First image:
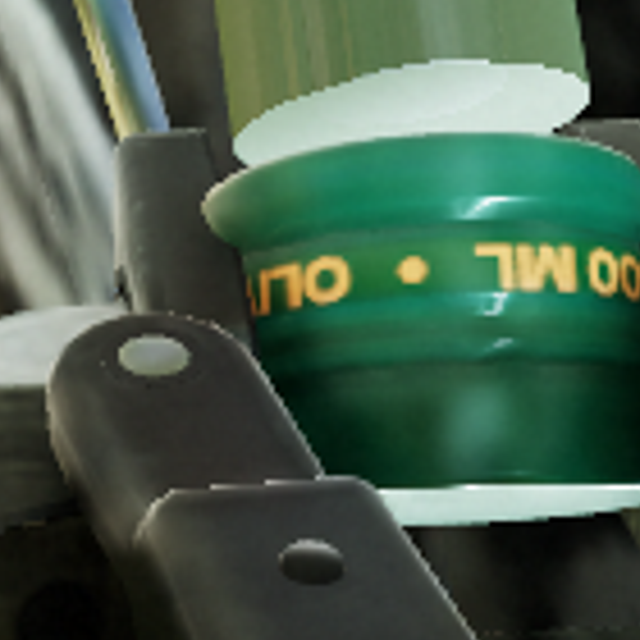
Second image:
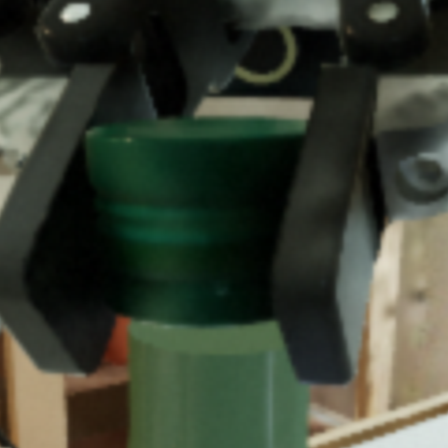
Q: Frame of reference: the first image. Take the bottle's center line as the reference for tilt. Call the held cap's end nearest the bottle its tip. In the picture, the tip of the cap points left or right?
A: right
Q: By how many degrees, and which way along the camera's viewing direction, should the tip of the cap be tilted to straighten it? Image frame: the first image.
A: 1.5° away from the camera
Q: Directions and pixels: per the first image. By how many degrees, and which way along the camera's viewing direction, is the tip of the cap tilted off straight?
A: 1.5° toward the camera
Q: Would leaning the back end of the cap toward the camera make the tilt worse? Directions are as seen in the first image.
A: No
